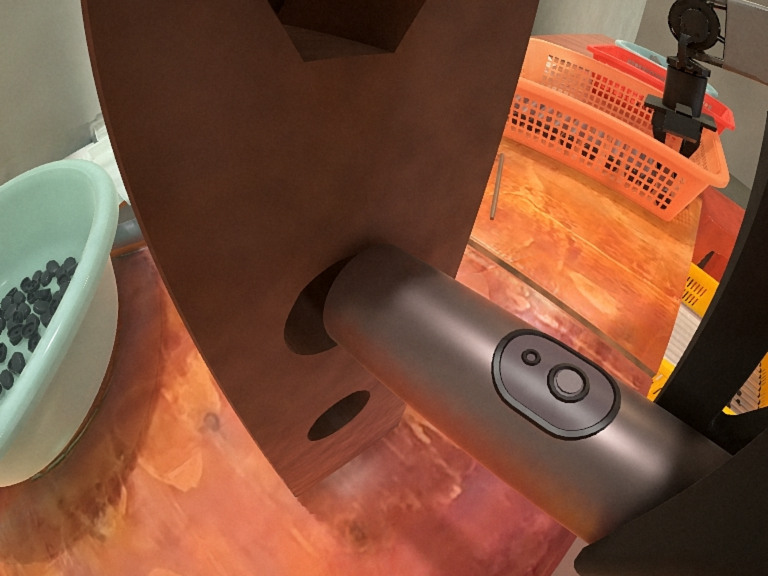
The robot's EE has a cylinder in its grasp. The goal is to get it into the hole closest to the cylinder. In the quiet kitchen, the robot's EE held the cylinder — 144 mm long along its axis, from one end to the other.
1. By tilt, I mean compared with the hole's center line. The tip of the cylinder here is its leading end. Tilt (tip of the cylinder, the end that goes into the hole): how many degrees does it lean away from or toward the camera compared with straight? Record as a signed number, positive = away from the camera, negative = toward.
9°
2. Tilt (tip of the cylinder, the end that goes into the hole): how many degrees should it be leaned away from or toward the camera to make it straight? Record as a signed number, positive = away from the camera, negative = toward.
-9°
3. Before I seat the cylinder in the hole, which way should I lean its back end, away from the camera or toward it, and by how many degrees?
Away from the camera, by 9 degrees.
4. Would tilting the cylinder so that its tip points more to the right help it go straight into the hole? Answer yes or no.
yes
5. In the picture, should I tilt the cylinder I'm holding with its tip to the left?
No
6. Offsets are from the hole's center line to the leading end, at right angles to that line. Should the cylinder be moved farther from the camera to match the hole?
Yes
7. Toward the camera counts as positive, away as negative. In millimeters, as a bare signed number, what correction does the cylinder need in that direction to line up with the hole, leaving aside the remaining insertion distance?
-2.7
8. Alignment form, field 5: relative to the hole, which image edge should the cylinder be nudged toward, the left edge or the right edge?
Left edge
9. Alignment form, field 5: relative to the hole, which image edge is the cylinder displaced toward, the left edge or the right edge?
Right edge
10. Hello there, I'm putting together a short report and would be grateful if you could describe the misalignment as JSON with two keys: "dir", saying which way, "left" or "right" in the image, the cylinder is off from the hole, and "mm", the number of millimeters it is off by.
{"dir": "right", "mm": 5.9}
